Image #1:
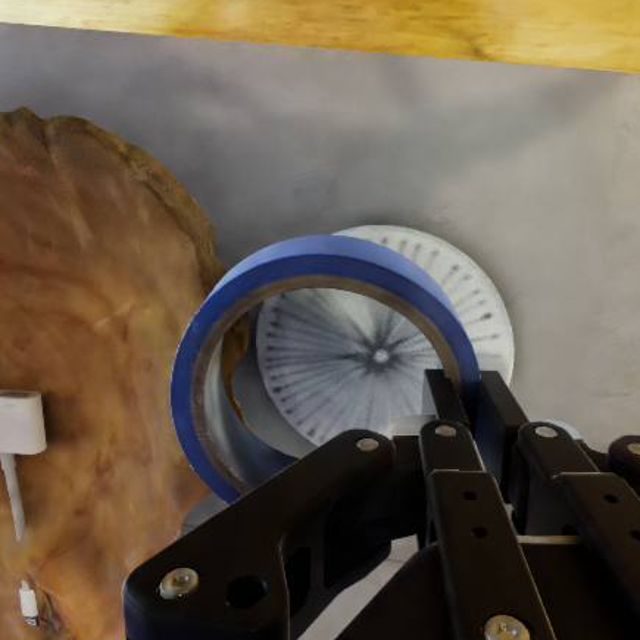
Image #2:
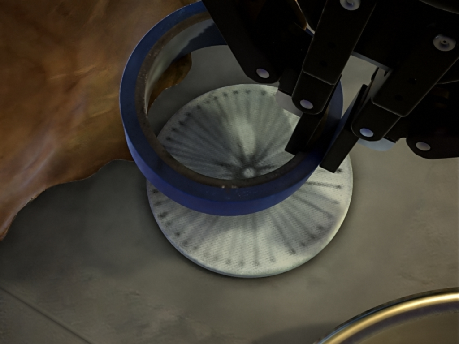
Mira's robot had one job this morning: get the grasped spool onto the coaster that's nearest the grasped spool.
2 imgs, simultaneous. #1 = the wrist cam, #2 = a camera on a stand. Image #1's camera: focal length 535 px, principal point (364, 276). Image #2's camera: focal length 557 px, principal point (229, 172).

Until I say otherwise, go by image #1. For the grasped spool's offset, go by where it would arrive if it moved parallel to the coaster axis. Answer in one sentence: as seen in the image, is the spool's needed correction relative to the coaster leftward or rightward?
Its needed correction is rightward.
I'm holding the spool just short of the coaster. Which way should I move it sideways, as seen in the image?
Right.
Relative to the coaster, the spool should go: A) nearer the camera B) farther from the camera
B
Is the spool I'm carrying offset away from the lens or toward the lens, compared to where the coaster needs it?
It's offset toward the lens.
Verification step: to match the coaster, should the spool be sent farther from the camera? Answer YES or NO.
YES
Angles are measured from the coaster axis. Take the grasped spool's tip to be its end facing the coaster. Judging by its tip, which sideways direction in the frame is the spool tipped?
Left
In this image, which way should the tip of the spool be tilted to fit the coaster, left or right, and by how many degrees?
Right, 7 degrees
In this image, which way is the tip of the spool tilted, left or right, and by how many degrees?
Left, 7 degrees
